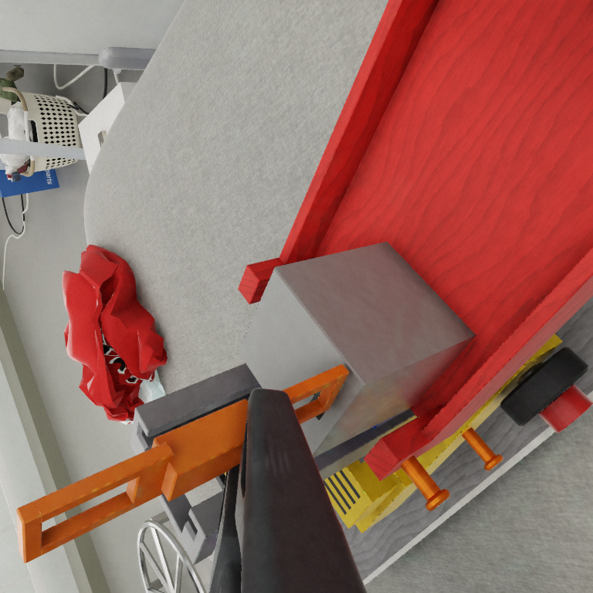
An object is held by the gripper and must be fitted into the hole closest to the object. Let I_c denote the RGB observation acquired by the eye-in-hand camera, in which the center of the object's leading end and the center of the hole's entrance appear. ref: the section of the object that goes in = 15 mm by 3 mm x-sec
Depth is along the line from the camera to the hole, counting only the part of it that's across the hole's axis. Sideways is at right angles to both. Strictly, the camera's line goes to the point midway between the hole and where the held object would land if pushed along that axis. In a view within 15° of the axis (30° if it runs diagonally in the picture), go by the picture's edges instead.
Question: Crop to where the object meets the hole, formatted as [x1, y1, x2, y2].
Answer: [120, 260, 440, 580]
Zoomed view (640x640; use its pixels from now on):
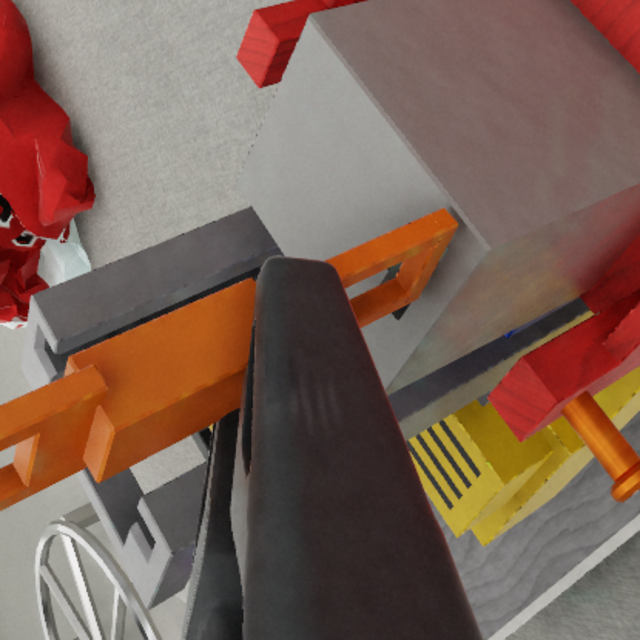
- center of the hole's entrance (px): (410,269)
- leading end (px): (431,254)
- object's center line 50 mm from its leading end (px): (58,432)
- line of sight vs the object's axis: 52°
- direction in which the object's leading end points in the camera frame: [0.75, -0.24, 0.62]
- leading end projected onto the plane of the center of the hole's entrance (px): (436,251)
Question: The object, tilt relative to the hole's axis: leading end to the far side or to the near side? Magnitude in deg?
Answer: 0°
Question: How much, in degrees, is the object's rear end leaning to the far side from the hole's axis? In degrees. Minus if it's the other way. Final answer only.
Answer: 0
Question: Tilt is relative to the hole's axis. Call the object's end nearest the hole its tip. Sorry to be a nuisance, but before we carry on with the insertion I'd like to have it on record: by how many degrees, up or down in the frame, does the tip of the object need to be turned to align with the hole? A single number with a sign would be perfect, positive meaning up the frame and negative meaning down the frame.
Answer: -2°
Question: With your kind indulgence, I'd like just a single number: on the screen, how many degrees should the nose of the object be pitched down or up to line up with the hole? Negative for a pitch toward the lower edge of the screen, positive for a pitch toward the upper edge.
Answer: -2°
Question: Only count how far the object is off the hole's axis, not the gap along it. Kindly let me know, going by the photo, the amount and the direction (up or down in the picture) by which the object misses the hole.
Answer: Up, 0.8 mm
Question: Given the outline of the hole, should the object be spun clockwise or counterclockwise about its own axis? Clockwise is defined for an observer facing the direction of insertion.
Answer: clockwise
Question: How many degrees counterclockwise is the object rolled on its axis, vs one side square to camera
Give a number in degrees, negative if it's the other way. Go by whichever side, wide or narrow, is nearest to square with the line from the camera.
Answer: 24
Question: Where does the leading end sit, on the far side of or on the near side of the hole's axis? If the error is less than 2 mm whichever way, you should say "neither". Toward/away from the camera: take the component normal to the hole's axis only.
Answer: near side
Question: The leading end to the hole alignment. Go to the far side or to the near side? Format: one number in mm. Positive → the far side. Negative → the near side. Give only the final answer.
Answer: 6.3
